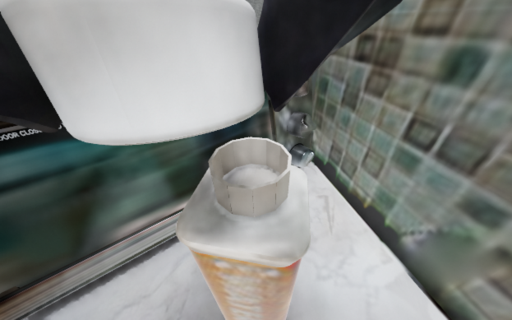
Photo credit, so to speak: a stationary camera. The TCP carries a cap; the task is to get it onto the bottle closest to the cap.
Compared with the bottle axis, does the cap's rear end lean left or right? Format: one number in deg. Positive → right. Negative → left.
-1
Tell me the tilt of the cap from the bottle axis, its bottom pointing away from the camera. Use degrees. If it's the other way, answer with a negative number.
-9
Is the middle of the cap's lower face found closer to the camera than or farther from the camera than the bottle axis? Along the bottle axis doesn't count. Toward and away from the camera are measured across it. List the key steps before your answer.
Bottom at [183, 112], bottle at [250, 158]
Gap along the axis ≈ 30.8 mm
Pushed straight on, it lands at [206, 194]
Its miss has a component of 27.3 px closer to the camera
Scale that way ≈ 1.66 px/mm
Offset = 27.3 / 1.66 = 16.4 mm
Answer: closer
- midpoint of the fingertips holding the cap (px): [178, 85]
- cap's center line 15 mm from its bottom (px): [164, 43]
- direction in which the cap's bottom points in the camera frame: [0.07, 0.88, 0.47]
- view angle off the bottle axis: 53°
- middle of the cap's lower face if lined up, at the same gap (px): [245, 87]
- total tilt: 9°
